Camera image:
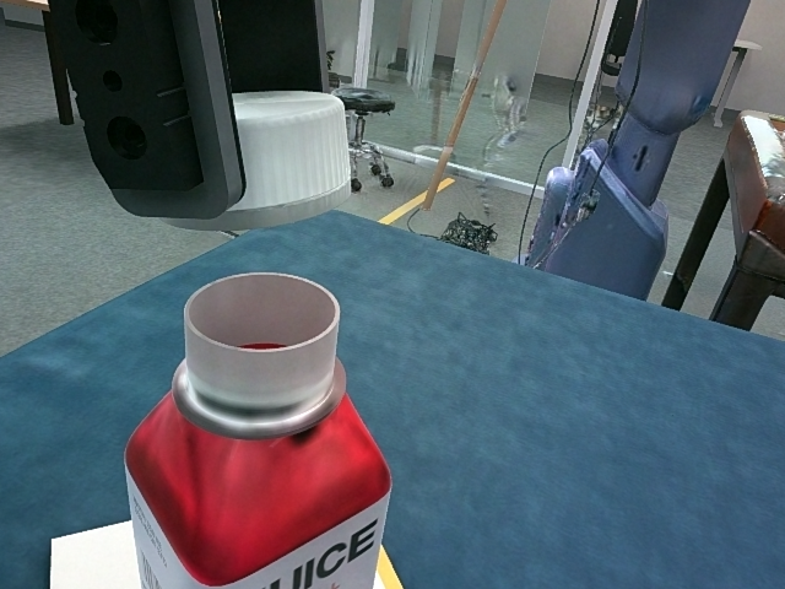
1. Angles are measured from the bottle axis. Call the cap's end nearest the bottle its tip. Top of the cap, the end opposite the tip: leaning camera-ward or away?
Away
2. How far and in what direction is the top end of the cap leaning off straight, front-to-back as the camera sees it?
5° away from the camera
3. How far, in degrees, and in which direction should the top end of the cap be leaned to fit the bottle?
9° to the right
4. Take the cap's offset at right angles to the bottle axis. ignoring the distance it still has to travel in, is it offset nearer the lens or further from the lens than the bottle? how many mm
further from the lens, 6.2 mm
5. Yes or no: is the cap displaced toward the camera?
No
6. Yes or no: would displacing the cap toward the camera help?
Yes
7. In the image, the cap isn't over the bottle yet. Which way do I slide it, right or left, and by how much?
Right, 1.9 mm
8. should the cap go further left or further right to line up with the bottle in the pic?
further right
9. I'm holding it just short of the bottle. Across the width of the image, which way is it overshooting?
To the left.
